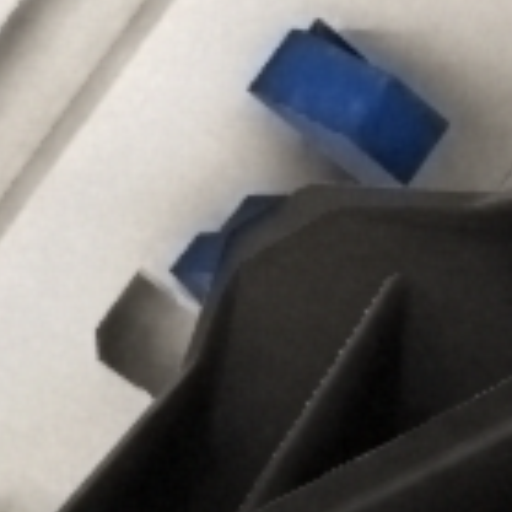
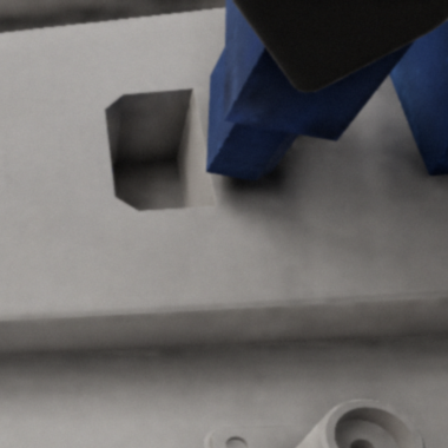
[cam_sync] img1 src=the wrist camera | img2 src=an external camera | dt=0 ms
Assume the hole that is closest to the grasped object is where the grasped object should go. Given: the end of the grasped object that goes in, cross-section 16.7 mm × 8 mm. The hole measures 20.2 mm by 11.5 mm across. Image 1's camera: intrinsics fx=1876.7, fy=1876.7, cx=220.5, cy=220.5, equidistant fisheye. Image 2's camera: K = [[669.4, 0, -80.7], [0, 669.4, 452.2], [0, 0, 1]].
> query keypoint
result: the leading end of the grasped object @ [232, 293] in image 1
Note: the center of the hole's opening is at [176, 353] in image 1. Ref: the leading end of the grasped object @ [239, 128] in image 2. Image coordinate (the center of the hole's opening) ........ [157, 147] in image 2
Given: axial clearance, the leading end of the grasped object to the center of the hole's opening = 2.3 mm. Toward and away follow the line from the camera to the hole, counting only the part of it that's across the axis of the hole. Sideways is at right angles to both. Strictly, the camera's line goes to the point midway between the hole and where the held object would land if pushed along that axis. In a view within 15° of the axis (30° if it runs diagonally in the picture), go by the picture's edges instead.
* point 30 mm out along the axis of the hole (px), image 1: [298, 419]
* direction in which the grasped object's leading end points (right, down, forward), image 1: [-0.55, 0.00, 0.84]
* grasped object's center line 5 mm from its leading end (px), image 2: [261, 92]
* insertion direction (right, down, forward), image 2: [0.14, 0.39, 0.91]
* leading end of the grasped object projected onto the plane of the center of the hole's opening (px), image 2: [234, 143]
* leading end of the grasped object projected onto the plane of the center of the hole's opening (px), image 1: [224, 289]
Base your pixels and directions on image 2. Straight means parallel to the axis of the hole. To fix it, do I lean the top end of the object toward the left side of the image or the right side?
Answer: Left side
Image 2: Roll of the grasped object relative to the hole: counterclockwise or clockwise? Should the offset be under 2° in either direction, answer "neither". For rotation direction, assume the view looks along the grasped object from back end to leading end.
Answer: clockwise
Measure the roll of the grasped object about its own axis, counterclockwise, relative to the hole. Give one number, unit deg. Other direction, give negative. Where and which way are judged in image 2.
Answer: -10
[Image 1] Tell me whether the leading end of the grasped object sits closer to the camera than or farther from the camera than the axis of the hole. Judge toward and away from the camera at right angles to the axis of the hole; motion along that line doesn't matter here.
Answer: farther
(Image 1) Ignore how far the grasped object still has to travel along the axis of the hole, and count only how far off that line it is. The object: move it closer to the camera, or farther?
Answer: Closer
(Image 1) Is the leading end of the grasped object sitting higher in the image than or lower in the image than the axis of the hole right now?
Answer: higher
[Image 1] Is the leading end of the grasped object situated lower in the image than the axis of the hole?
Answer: no
